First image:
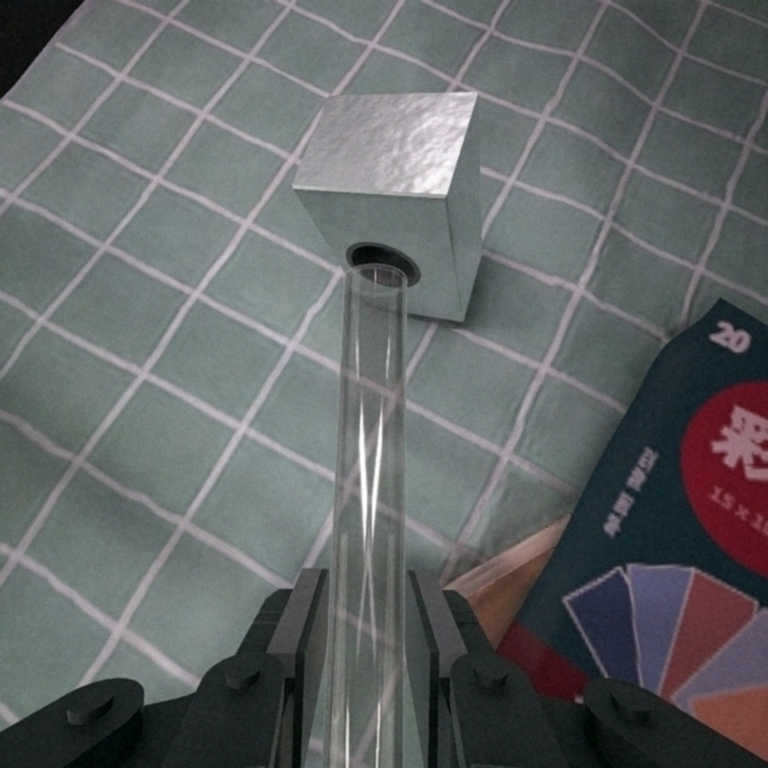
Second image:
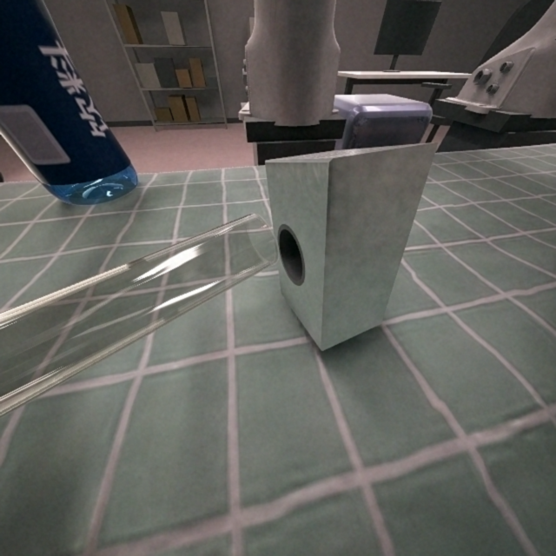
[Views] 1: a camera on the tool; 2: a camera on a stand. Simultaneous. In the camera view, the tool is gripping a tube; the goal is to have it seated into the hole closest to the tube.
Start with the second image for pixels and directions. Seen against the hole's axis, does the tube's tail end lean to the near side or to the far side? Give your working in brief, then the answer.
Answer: If it were straight, the tube would be seen about 76° from end-on
It's seen about 64° from end-on
Its tail end leans 76 - 64 = 12° to the near side, so its leading end points to the far side
Final answer: near side
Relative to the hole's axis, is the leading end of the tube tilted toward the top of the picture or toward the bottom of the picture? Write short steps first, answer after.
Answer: Leading end at (262, 239)
50 mm back along its center line: (95, 320)
If it were straight, that would be at (97, 282)
The difference has a component of 35.8 px toward the bottom of the picture
At about 3.87 px/mm, that's 35.8 / 3.87 = 9.3 mm
Its tail end leans asin(9.3 / 50) = 11° that way, so its leading end points toward the top of the picture
Final answer: up
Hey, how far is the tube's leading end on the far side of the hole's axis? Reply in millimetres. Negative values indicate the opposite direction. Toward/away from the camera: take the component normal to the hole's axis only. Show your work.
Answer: The second image: leading end at (262, 239), hole at (289, 256)
The first image: leading end at (375, 279), hole at (383, 266)
Let g be the gap along the axis, d the offset away from the second image's camera, and s the offset downward in the second image
s ≈ -8.8 mm
In the second image it looks 7.6 mm out along the axis: 0.94 g + 0.35 d + 0.02 s = 7.6
In the first image it looks -1.0 mm across the axis (right is positive): -0.62 d + 0.78 s = -1.0
Solving: g = 11.8 mm, d = -9.5 mm
Final answer: -9.5
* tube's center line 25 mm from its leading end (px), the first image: (373, 358)
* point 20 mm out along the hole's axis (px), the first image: (365, 319)
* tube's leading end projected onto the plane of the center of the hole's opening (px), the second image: (292, 232)
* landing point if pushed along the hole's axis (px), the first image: (386, 246)
